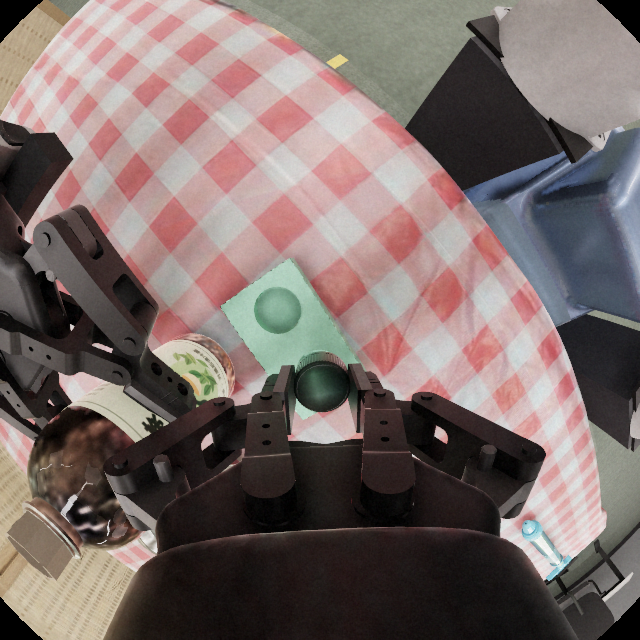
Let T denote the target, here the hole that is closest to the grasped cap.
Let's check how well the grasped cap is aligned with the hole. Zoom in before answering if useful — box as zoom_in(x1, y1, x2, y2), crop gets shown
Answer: zoom_in(250, 290, 380, 420)
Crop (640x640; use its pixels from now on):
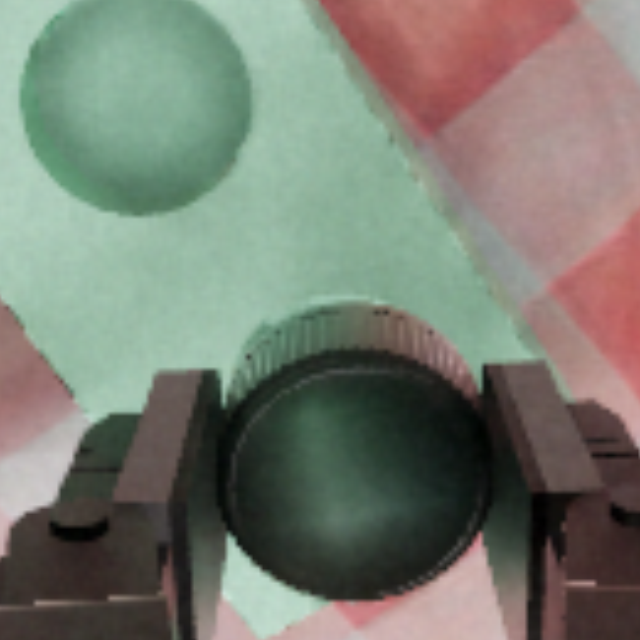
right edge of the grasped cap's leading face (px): (482, 421)
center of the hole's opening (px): (340, 400)
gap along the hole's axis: 29.8 mm
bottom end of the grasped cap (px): (352, 423)
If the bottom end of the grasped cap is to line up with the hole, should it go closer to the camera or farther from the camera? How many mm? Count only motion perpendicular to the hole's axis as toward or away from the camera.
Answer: 9.4 mm farther
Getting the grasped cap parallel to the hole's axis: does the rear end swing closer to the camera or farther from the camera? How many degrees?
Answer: 1° farther
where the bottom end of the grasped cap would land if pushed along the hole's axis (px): (351, 335)
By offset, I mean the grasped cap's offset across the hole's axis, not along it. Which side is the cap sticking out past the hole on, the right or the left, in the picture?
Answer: right
